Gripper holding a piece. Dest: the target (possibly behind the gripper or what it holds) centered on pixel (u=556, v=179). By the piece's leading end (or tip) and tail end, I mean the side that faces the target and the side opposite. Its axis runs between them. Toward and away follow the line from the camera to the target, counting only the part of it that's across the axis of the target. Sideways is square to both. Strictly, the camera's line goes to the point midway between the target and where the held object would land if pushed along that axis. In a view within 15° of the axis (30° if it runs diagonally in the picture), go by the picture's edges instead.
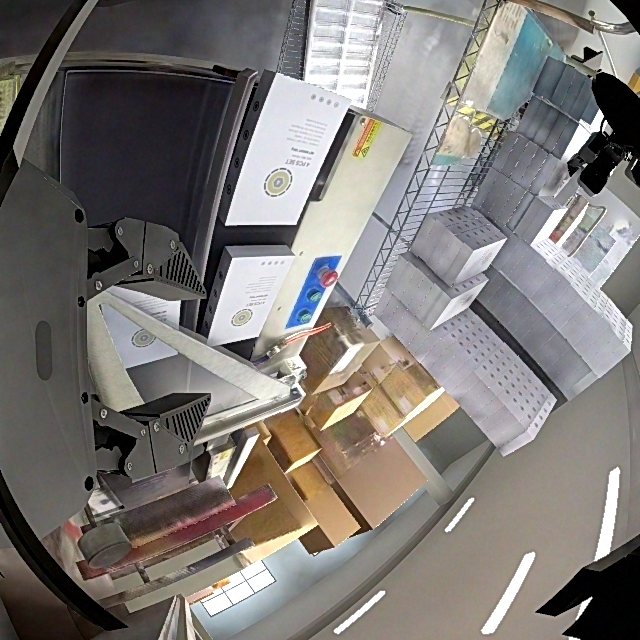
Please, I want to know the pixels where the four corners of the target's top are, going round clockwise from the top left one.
(558, 159), (572, 165), (553, 196), (536, 196)
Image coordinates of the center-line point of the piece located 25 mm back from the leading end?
(573, 188)
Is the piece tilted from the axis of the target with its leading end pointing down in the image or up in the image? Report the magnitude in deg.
Up, 7°
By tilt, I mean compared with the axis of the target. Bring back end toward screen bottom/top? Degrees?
Toward screen top, 7°
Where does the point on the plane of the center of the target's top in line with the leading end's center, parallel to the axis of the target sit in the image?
(558, 175)
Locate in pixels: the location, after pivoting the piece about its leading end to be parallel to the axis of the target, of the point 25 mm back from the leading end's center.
(574, 187)
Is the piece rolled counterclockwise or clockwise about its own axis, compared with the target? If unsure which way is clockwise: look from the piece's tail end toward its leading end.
Clockwise
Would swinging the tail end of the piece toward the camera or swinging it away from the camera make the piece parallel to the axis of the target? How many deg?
Toward, 12°
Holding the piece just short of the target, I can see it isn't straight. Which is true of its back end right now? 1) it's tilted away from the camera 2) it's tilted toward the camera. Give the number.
1
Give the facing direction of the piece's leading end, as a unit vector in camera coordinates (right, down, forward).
[-0.66, -0.71, 0.23]
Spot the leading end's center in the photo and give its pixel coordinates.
(566, 181)
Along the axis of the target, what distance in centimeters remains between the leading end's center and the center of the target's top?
Can't tell exactly from this far: roughly 0.00 to 7.20 cm. A closer look would help.
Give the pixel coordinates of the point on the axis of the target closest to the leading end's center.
(564, 186)
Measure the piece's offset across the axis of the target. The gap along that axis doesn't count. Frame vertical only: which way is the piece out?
Toward the top
